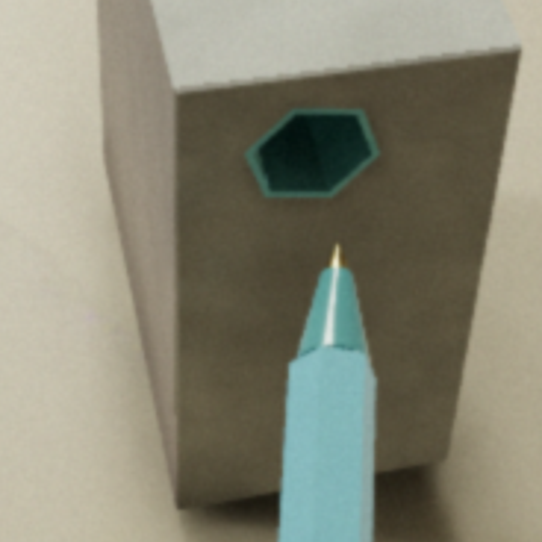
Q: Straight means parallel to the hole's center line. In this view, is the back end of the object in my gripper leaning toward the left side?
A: Yes
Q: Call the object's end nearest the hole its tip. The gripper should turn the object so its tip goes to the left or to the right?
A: So the tip goes to the left.
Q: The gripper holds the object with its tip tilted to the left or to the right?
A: The tip is tilted to the right.
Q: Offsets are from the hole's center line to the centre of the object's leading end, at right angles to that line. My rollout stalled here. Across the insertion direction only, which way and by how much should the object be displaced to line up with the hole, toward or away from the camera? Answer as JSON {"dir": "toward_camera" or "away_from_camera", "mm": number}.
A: {"dir": "away_from_camera", "mm": 5}
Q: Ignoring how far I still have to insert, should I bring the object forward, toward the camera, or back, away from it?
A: I should bring it back.
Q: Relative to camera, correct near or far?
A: Far
